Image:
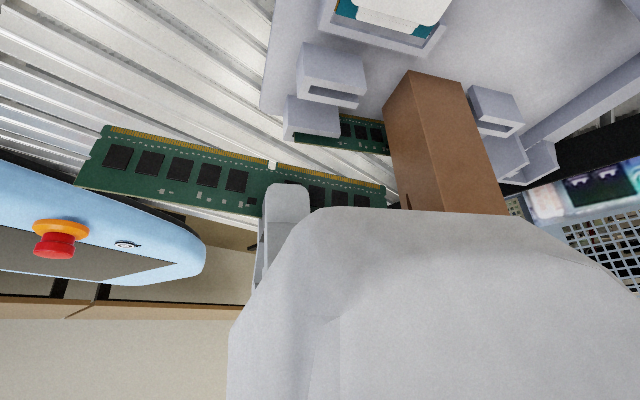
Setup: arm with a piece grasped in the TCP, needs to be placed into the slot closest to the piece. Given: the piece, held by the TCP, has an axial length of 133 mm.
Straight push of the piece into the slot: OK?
No. Tilt the piece's tail end 6 degrees down in the image and 3 degrees toward the camera, pivoting on its leading end. Move the piece 3.2 mm down in the image and 0.8 mm away from the camera. Then slide it straight in.
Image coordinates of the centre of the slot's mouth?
(412, 219)
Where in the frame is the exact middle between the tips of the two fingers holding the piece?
(281, 197)
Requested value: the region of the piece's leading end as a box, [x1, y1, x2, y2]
[384, 185, 389, 240]
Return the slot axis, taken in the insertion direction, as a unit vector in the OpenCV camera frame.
[0.95, 0.08, 0.30]
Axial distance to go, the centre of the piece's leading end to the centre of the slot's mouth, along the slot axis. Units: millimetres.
15.9 mm
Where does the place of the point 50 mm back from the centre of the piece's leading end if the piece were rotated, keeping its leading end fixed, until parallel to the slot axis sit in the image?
(291, 204)
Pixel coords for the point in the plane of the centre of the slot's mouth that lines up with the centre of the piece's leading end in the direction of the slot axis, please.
(413, 214)
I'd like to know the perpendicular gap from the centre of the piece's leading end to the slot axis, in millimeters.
3.2 mm
